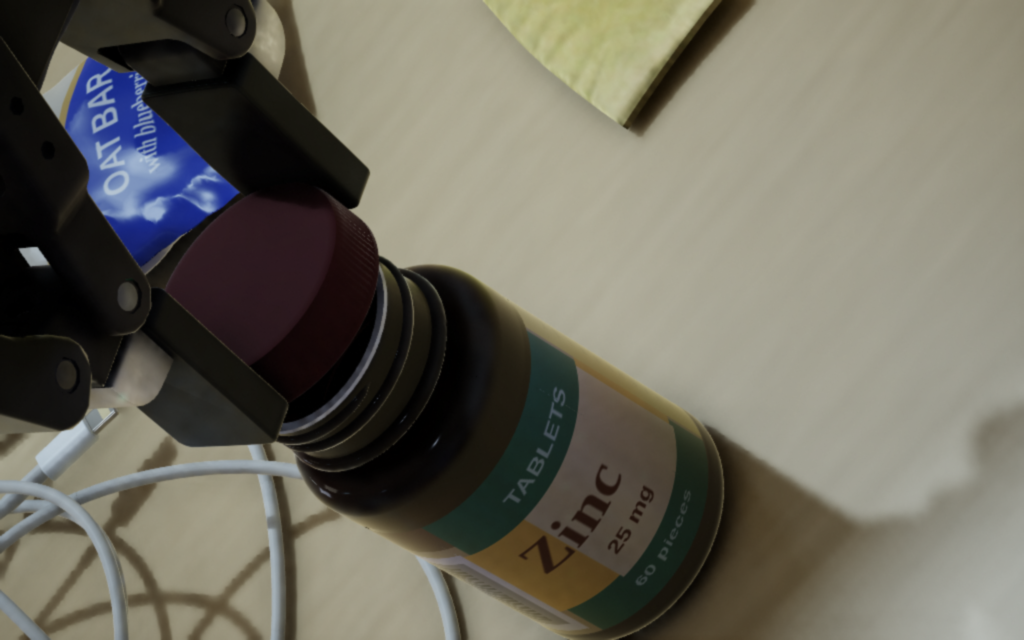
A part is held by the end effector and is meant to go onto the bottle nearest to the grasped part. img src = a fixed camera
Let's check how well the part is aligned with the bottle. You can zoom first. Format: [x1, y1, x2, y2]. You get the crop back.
[170, 120, 520, 470]
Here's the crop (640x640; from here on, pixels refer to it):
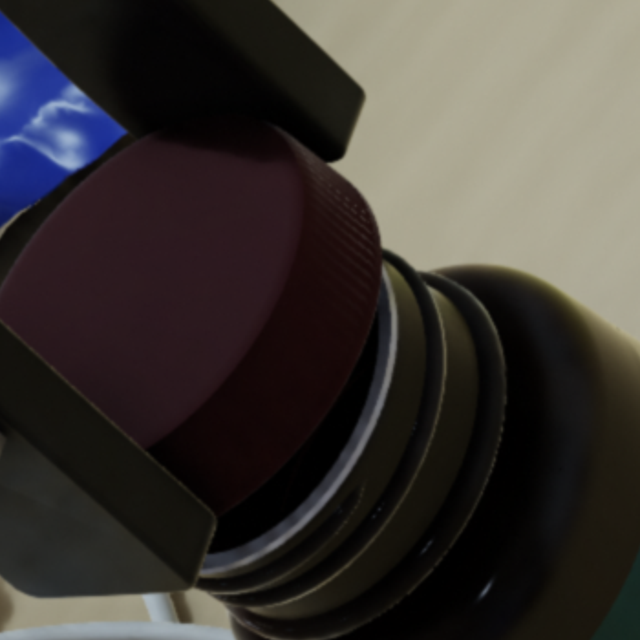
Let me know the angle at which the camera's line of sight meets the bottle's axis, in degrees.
53
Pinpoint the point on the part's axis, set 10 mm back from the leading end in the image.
[139, 298]
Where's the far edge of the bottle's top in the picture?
[153, 337]
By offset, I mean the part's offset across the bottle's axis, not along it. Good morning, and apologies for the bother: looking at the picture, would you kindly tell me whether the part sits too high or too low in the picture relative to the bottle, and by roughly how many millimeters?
Too high, by 1.1 mm
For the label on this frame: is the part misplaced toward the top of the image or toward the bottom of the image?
Top
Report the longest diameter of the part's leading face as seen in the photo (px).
447
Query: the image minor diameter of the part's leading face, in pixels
252
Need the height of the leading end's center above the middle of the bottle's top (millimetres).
4.3
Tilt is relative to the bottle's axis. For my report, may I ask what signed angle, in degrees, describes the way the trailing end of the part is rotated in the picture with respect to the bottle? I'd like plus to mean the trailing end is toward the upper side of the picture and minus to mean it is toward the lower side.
+7°
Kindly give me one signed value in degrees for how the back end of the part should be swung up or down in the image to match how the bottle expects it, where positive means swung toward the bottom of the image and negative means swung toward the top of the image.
+7°
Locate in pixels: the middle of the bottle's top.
[251, 395]
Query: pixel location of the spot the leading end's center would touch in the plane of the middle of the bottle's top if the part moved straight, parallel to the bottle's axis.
[241, 375]
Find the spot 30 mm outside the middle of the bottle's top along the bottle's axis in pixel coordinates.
[21, 259]
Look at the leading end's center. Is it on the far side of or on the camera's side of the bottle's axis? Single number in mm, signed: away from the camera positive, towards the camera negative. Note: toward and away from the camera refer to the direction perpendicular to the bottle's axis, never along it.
2.9
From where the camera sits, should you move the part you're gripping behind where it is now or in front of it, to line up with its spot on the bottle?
In front
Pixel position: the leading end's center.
[209, 356]
